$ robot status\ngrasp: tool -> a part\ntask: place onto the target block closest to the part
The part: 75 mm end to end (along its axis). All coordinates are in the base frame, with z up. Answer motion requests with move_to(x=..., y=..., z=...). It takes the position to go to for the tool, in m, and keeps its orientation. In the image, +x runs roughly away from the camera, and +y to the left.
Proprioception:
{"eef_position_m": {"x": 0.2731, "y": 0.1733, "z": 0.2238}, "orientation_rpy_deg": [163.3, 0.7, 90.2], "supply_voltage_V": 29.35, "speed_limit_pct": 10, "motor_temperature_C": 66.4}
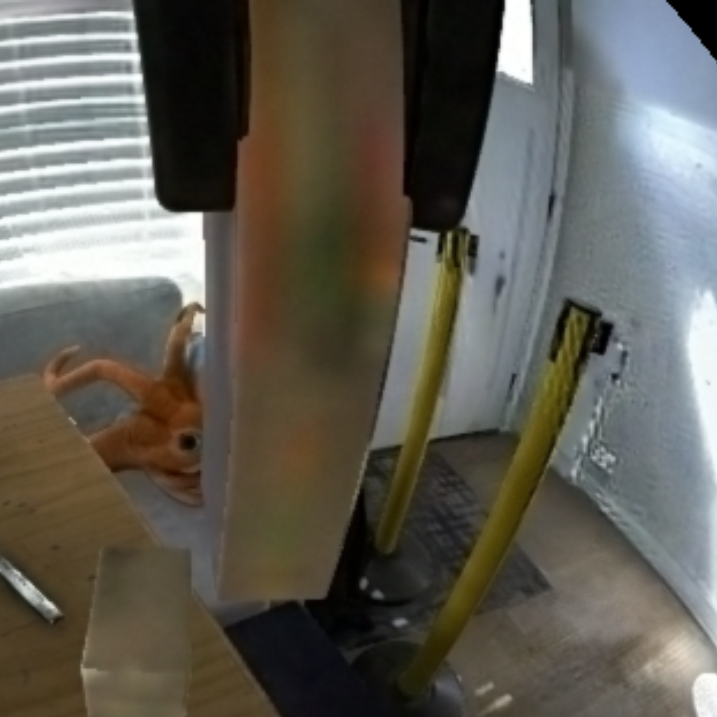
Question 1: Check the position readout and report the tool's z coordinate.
0.2238 m

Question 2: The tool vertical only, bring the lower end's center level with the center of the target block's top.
move_to(x=0.2731, y=0.1733, z=0.2150)
